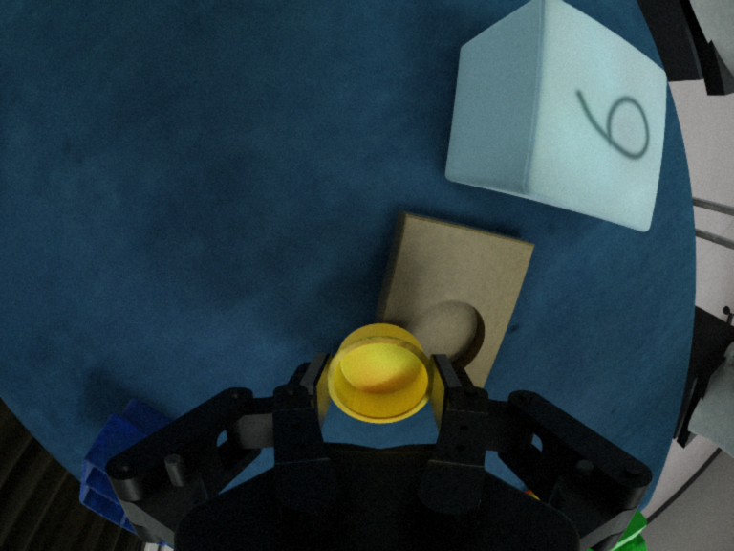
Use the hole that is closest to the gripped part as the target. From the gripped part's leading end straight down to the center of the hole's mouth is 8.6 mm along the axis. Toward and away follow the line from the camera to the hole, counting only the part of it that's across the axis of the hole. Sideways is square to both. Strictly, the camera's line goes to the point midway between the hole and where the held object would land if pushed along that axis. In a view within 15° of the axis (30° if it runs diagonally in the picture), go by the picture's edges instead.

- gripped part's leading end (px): [380, 361]
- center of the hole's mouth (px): [444, 341]
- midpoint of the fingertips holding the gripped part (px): [380, 377]
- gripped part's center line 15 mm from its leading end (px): [380, 379]
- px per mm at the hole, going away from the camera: 1.5
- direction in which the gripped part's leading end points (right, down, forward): [0.04, -0.32, 0.95]
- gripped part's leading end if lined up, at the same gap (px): [450, 349]
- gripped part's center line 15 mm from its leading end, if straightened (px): [386, 379]
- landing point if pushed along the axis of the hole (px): [377, 351]

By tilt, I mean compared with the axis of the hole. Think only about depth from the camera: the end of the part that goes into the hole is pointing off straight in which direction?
Away from the camera

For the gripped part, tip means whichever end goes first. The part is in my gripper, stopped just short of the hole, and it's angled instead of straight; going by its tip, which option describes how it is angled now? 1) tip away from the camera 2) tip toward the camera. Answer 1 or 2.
1

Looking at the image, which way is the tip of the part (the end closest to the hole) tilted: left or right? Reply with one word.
right

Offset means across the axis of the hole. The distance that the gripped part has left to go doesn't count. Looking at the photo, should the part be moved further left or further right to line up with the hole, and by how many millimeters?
Further right, 33 mm
